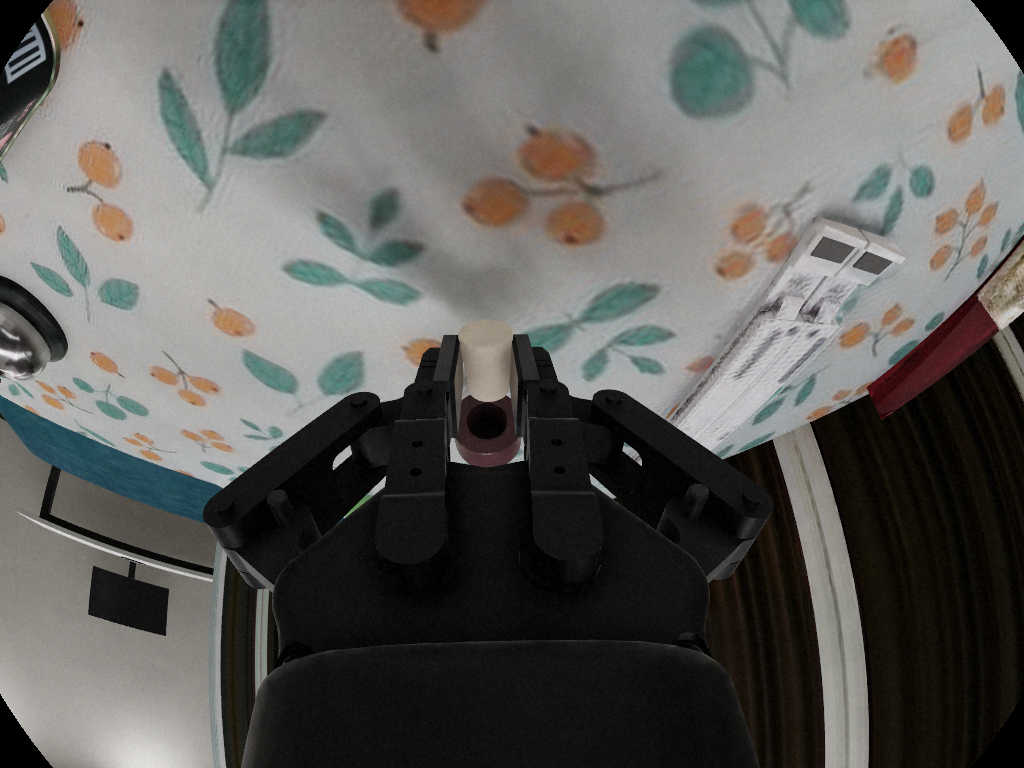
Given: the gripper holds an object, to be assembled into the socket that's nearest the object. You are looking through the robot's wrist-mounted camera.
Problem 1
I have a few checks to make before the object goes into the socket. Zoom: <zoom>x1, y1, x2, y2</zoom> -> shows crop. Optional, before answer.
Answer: <zoom>400, 300, 580, 480</zoom>
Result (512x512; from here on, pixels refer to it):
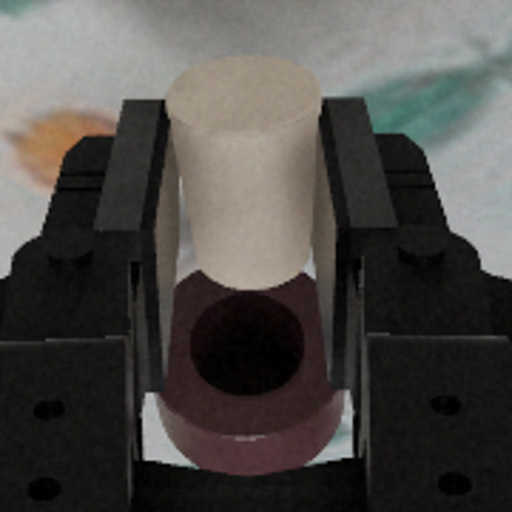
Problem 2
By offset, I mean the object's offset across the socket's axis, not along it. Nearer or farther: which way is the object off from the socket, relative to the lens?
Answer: Nearer
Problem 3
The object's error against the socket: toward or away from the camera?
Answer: Toward
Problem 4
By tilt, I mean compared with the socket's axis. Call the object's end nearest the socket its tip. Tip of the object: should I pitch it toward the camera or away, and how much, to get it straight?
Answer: Away, 21°
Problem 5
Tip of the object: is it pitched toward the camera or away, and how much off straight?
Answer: Toward, 21°
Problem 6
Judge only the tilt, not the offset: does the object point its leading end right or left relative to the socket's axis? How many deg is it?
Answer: 0°
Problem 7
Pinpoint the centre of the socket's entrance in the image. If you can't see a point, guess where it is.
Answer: [247, 343]
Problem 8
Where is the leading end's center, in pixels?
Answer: [253, 255]
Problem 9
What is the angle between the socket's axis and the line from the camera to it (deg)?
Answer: 27
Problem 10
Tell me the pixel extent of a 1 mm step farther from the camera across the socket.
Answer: 5.3
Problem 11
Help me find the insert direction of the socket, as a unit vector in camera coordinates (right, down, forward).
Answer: [-0.02, 0.53, 0.85]
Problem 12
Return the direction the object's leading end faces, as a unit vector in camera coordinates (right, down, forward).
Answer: [0.02, 0.79, 0.61]
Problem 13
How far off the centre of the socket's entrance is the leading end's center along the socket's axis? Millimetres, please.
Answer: 35.9 mm
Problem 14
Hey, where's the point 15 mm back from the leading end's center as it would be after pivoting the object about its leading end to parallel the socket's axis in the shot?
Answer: [250, 195]
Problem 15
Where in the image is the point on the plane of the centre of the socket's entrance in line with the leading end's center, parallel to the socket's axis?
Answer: [259, 367]
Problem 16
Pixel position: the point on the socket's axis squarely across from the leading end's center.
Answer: [238, 229]
